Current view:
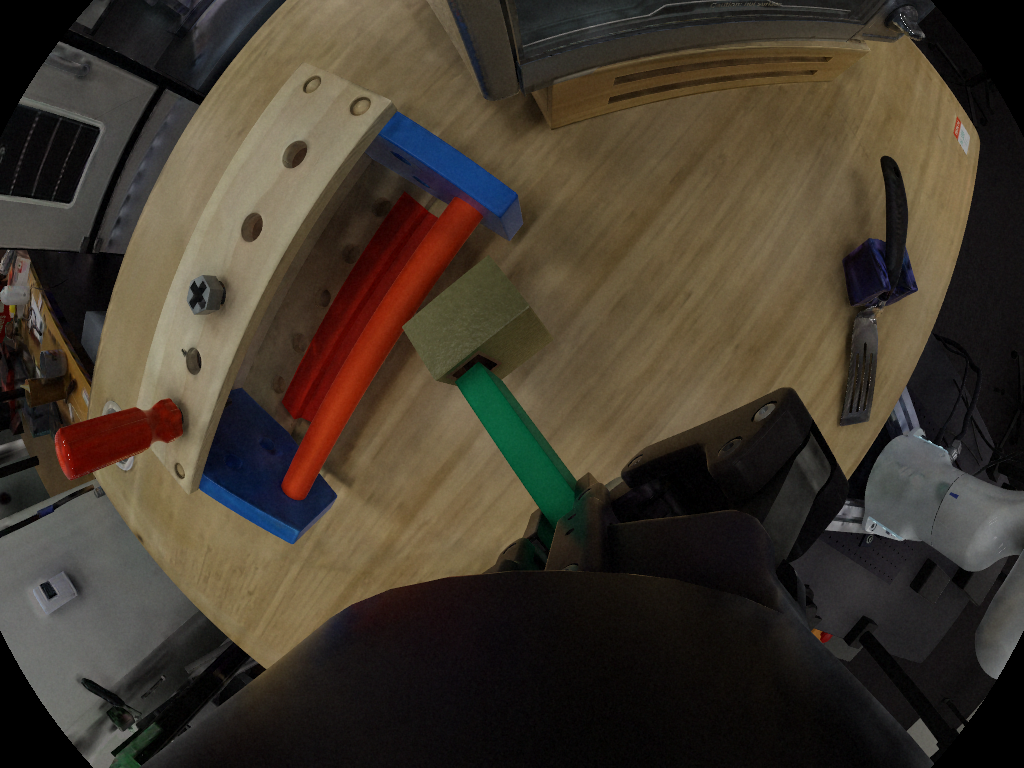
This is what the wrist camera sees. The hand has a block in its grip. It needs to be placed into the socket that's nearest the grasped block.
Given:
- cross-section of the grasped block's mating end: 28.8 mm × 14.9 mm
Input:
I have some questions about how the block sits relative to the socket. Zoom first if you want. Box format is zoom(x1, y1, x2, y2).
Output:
zoom(410, 270, 670, 530)
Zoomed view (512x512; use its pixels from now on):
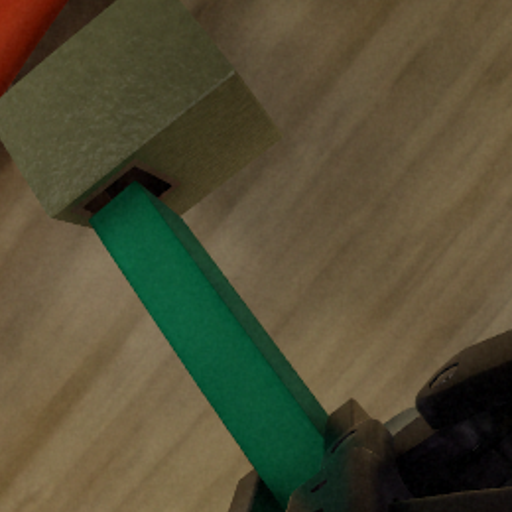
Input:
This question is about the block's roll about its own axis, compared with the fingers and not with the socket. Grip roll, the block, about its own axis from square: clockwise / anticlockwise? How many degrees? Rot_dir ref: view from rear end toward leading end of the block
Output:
1° clockwise
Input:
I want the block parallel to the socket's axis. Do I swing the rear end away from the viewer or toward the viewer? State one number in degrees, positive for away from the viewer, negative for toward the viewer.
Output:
14
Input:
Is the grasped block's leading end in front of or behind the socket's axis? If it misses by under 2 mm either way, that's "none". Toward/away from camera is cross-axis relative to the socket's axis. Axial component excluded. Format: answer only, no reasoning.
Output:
Behind
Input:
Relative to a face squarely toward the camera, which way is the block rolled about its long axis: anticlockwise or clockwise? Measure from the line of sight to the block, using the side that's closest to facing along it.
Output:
Anticlockwise
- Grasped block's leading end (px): (137, 218)
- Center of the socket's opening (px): (130, 196)
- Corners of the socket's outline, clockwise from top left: (80, 208), (134, 165), (173, 185), (126, 222)
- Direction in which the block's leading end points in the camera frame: [-0.53, -0.71, 0.46]
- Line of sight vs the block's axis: 59°
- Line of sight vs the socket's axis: 72°
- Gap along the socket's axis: 4.2 mm
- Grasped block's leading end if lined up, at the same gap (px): (139, 210)
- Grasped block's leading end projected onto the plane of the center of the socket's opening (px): (127, 205)
